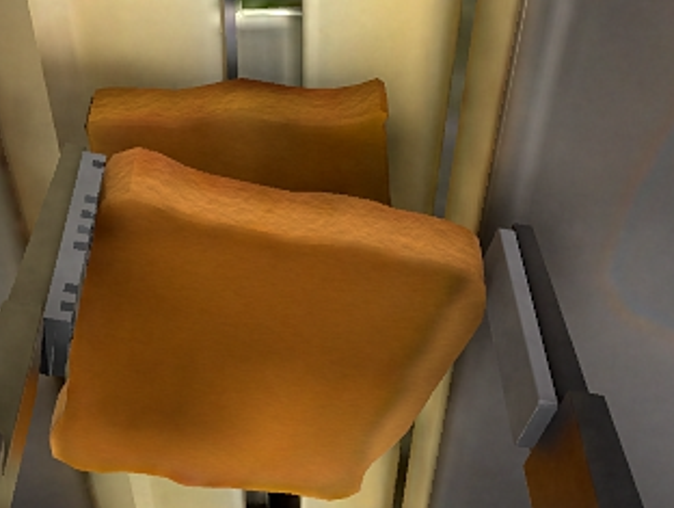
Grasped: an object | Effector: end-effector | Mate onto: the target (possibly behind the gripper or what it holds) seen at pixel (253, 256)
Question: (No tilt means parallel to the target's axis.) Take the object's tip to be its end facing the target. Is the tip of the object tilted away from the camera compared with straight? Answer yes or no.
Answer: no
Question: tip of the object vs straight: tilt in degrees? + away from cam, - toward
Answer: -3°
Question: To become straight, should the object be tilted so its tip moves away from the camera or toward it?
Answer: It should be tilted so its tip moves away from the camera.
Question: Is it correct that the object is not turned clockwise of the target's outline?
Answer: No
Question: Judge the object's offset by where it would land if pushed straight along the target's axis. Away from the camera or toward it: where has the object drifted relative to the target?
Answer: Toward it
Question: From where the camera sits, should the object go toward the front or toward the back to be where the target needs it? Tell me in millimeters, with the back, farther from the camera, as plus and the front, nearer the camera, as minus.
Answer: +4.9 mm
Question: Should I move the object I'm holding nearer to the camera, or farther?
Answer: I should move it farther.
